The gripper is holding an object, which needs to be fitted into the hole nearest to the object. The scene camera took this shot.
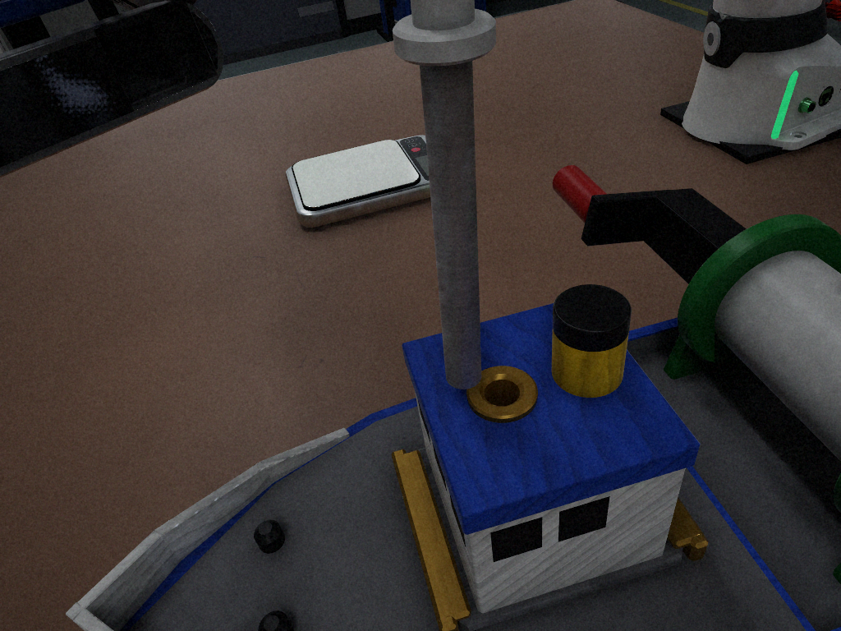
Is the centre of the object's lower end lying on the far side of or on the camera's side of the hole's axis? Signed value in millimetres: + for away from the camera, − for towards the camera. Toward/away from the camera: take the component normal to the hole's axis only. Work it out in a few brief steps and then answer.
Bottom at (463, 381), hole at (501, 389)
Gap along the axis ≈ 8.8 mm
Pushed straight in, it lands at (466, 407)
Its miss has a component of 14.9 px towards the camera
Scale that way ≈ 3.18 px/mm
Offset = 14.9 / 3.18 = 4.7 mm
Answer: -4.7
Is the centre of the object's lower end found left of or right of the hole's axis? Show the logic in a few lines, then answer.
Bottom at (463, 381), hole at (501, 389)
Gap along the axis ≈ 8.8 mm
Pushed straight in, it lands at (466, 407)
Its miss has a component of 36.2 px left
Scale that way ≈ 4.23 px/mm
Offset = 36.2 / 4.23 = 8.6 mm
Answer: Left
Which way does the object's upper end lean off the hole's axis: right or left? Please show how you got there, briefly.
Bottom at (463, 381)
50 mm back along its center line: (452, 182)
If it were straight, that would be at (441, 182)
The difference has a component of 11.1 px right
At about 5.8 px/mm, that's 11.1 / 5.8 = 1.9 mm
Its upper end leans asin(1.9 / 50) = 2° that way, so its bottom points left
Answer: Right
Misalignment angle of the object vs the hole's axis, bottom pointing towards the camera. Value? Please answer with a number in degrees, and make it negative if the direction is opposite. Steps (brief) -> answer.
If it were straight, the object would be seen about 43° from end-on
It's seen about 43° from end-on
Its upper end leans 43 - 43 = 0°
Answer: 0
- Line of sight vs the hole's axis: 42°
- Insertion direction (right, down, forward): [0.12, 0.76, 0.64]
